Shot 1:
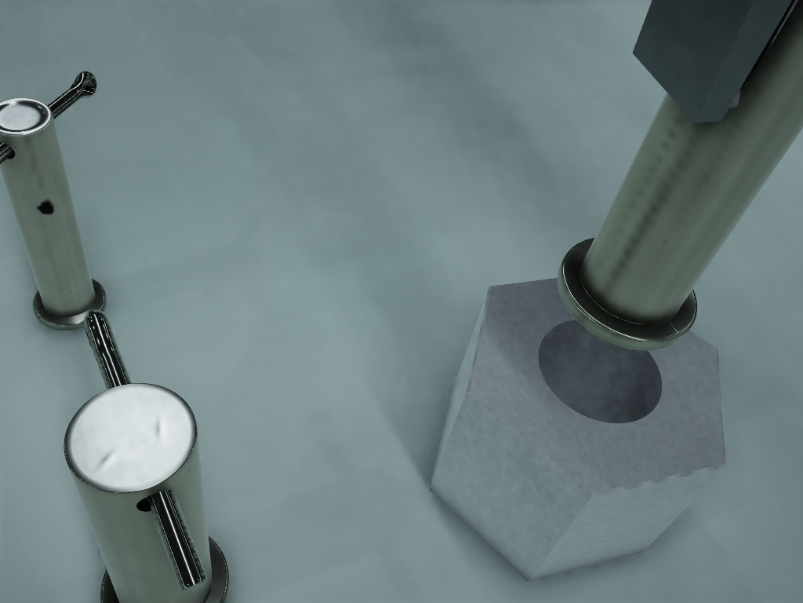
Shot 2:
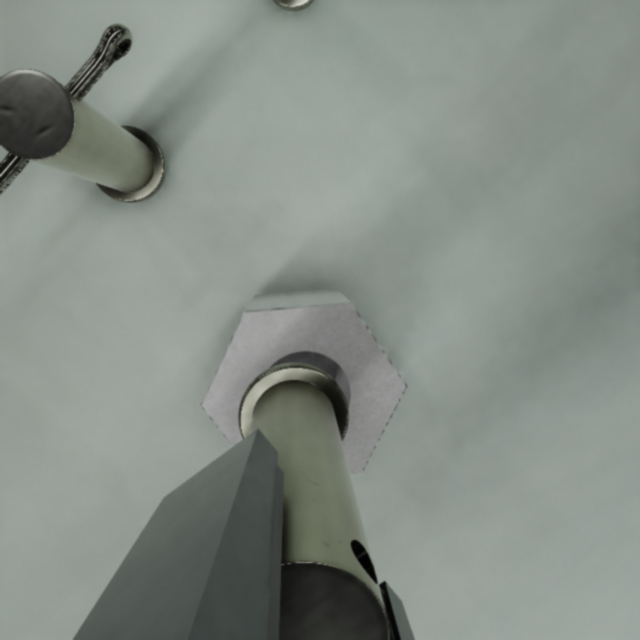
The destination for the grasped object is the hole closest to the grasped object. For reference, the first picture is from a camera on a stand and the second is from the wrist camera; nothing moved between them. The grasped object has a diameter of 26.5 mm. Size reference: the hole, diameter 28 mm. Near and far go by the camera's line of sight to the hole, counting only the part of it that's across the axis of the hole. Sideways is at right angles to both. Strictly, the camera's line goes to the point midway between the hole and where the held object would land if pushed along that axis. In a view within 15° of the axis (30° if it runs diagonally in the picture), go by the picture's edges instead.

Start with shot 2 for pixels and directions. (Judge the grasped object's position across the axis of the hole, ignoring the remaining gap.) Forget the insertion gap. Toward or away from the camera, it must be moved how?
Away from the camera
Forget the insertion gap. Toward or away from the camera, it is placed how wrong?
Too much toward the camera
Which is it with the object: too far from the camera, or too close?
Too close to the camera, 4.5 mm.
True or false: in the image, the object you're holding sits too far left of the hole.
True
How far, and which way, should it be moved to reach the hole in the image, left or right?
3.4 mm right
